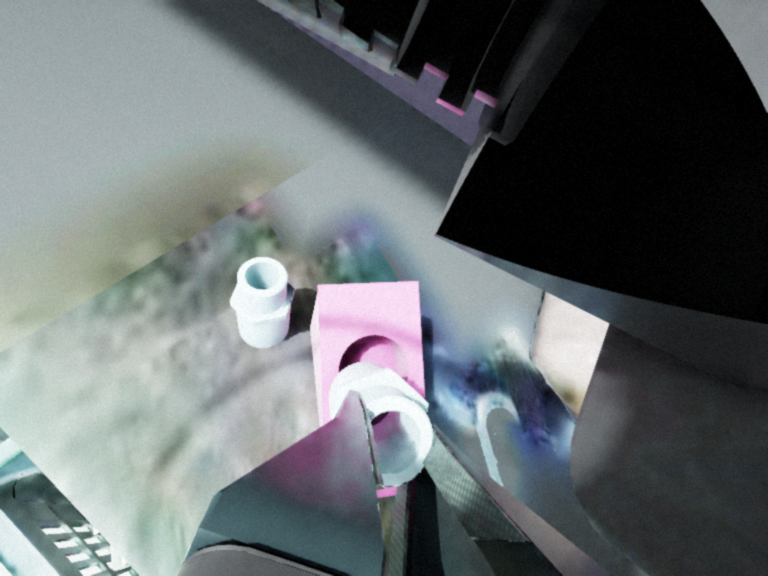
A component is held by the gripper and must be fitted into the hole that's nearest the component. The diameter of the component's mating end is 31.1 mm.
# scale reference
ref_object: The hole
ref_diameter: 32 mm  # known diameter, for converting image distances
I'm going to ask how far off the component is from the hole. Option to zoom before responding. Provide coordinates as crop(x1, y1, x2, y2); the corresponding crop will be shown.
crop(270, 280, 480, 490)
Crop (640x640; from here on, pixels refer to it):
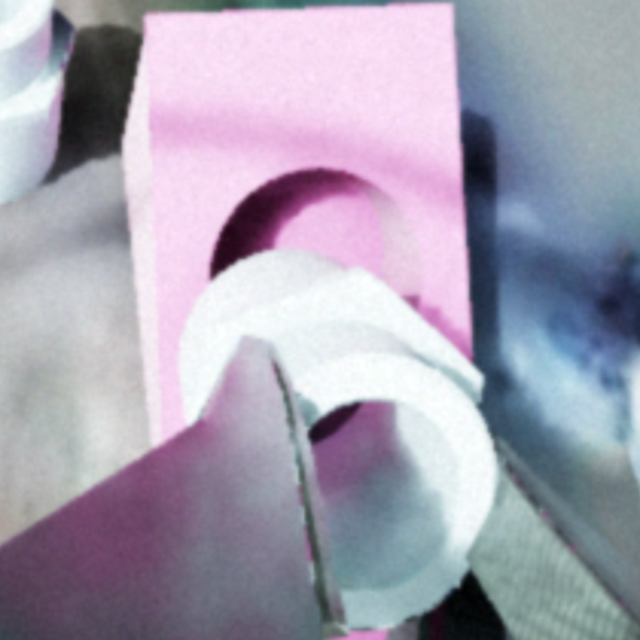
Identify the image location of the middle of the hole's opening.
(317, 276)
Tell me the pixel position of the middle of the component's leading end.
(287, 356)
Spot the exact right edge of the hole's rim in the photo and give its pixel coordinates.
(423, 274)
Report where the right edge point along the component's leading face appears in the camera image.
(391, 352)
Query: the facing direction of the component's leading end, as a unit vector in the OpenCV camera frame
[-0.18, 0.08, 0.98]
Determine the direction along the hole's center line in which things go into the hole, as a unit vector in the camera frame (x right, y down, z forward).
[-0.17, 0.07, 0.98]
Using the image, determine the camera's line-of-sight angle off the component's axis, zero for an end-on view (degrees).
13.8°
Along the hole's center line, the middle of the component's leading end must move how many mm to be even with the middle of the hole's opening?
Can't tell exactly when looking along the axis: roughly 0 to 18 mm. A side view would help.
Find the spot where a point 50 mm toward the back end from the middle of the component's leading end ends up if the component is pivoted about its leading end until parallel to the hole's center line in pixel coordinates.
(346, 463)
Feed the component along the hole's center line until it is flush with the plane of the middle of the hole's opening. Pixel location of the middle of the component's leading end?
(285, 354)
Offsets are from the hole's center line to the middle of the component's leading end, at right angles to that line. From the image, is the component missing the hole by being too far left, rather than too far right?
Yes
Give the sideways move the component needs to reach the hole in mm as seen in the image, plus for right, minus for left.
+4.8 mm
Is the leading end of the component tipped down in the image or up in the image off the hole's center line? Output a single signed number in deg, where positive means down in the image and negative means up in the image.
0.5
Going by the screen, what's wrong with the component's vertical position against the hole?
It's low
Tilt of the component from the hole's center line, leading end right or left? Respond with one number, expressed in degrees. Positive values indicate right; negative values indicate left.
-0.4
